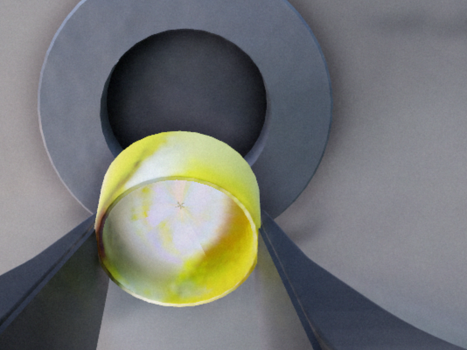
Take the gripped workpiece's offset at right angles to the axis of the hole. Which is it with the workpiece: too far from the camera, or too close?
Too far from the camera, 19.8 mm.

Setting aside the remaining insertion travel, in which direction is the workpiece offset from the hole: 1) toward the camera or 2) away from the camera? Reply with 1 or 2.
2

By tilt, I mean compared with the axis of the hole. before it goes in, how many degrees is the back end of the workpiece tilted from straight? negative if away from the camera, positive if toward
-11°

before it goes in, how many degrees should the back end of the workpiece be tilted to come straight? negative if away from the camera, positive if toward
+11°
